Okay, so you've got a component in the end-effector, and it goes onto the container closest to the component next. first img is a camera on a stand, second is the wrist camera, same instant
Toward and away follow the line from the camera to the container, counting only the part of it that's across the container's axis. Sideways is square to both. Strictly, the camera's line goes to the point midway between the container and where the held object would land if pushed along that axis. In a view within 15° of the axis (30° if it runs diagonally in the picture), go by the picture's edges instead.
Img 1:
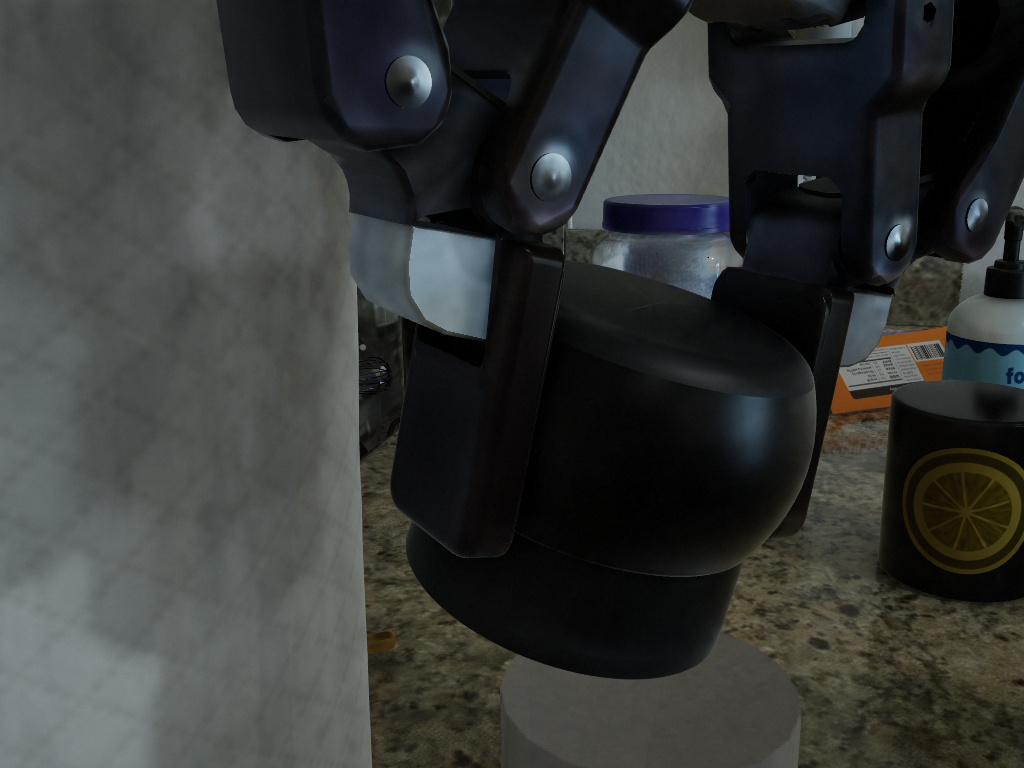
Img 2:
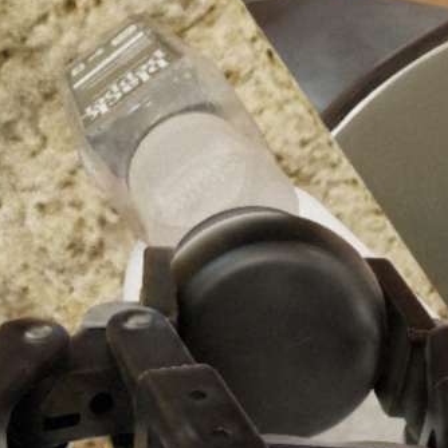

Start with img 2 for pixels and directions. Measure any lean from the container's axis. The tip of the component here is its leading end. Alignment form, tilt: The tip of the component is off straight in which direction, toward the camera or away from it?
The tip is off straight by 16° away from the camera.
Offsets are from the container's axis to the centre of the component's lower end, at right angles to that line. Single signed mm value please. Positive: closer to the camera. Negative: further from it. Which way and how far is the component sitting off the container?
-14
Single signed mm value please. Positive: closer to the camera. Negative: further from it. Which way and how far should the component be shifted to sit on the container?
14
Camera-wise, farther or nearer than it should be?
Farther
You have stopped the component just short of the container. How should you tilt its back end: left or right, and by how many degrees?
Right, 2°
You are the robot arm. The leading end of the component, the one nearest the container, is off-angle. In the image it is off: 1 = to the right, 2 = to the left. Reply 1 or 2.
1
